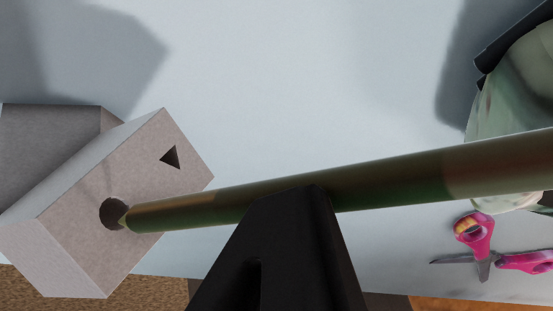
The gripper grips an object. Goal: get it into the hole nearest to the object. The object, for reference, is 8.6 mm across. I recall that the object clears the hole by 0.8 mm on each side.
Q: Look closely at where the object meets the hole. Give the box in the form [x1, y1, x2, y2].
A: [90, 160, 210, 280]
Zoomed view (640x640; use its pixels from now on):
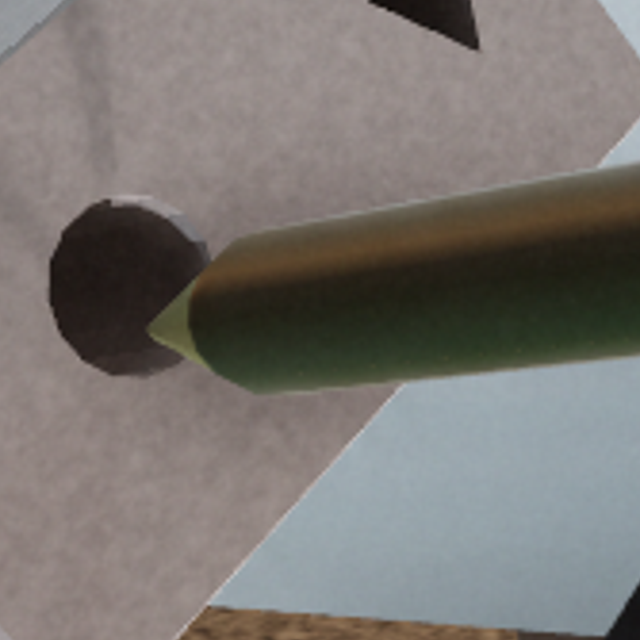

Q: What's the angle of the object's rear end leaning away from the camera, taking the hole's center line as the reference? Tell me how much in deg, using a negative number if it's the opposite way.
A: 1

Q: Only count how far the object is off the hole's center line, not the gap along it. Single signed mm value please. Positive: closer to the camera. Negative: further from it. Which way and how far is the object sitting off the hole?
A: 1
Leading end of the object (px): (154, 329)
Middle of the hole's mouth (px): (133, 285)
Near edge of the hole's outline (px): (48, 301)
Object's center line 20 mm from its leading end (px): (360, 299)
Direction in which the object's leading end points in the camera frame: [-0.72, 0.16, 0.68]
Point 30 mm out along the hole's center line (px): (442, 225)
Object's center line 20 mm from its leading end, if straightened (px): (355, 295)
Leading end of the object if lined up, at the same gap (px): (156, 281)
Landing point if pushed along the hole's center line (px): (131, 333)
